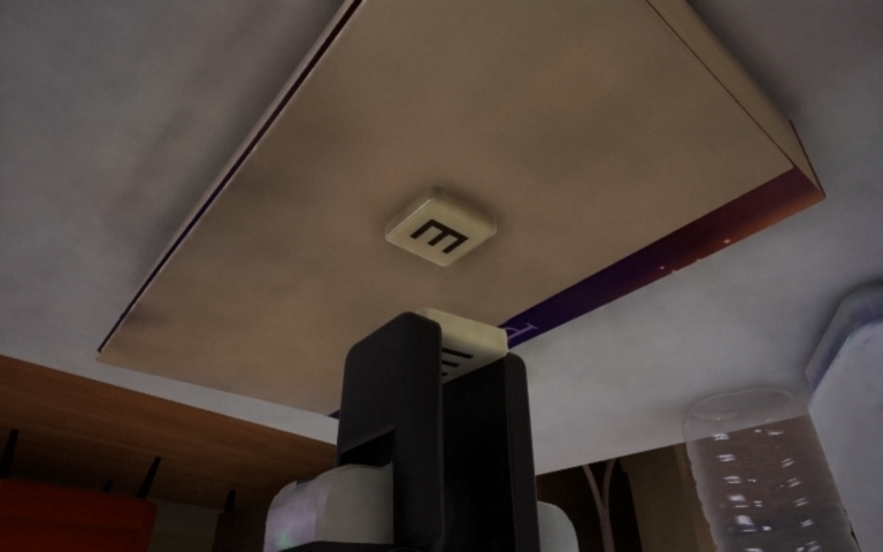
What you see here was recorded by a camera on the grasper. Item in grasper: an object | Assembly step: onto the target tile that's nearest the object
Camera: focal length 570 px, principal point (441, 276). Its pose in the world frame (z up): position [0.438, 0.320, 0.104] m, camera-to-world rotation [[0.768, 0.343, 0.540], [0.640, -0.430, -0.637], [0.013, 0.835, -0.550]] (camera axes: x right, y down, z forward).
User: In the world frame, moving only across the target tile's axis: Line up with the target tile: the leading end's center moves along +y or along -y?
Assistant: -y

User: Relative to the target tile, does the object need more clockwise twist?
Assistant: Yes.

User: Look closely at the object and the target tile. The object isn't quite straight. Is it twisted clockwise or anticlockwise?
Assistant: anticlockwise

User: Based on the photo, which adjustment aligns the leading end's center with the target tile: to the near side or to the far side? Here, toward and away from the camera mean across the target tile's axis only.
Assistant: far side

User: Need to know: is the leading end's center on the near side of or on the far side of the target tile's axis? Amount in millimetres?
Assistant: 3.4 mm to the near side

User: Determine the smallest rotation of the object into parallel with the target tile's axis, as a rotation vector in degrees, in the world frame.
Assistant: [0, 1, 0]

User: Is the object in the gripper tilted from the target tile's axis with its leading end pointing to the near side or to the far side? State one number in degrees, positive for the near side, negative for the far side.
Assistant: 0.0

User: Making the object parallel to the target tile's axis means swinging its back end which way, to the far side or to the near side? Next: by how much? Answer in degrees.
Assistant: 0.0°

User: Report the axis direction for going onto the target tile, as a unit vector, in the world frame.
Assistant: [0.00, 0.00, -1.00]

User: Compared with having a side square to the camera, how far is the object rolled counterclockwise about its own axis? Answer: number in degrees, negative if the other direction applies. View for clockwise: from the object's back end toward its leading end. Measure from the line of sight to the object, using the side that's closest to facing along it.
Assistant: -30.2

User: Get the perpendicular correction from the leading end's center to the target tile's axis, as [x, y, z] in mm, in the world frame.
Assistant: [2.3, -2.5, 0.0]
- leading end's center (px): (441, 338)
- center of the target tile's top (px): (440, 236)
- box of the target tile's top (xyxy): [381, 197, 500, 270]
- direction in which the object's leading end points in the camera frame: [0.00, -0.84, 0.55]
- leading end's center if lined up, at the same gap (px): (442, 346)
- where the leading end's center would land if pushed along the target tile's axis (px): (439, 227)
